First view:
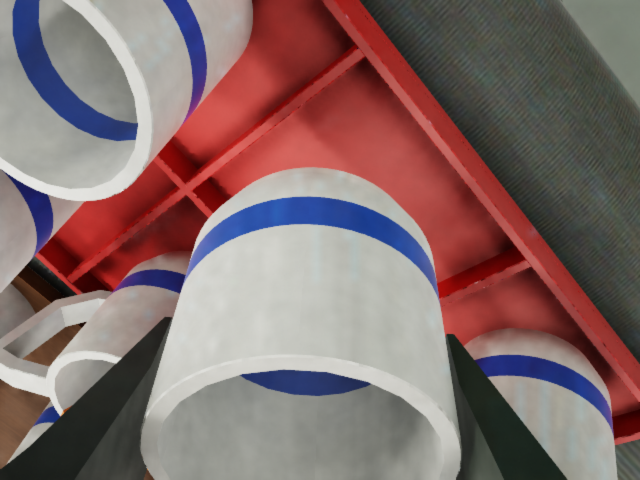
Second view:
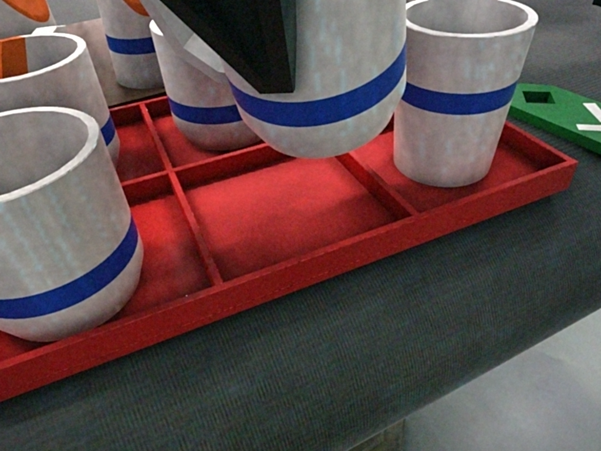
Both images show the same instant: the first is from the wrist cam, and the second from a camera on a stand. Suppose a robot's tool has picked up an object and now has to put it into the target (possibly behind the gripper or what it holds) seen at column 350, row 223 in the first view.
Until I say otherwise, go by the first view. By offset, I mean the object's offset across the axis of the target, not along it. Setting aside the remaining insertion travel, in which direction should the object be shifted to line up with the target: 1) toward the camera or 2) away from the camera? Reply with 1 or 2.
2
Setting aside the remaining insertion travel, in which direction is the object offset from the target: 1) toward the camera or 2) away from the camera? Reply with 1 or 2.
1
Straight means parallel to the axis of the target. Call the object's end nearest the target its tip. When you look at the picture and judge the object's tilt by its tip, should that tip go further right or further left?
The tip should go further right.
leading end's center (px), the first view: (314, 250)
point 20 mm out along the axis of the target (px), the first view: (332, 261)
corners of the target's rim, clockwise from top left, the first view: (190, 190), (365, 55), (527, 260), (338, 345)
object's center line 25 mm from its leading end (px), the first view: (309, 325)
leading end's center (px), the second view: (323, 108)
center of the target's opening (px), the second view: (283, 191)
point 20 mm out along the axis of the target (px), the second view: (279, 149)
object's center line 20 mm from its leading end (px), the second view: (314, 58)
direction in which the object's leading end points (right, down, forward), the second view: [0.18, 0.59, 0.79]
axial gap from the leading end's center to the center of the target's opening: 39.3 mm
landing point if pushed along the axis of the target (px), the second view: (325, 198)
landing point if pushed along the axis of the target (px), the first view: (353, 172)
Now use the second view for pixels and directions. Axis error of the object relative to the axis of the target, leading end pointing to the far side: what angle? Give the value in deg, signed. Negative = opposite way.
12
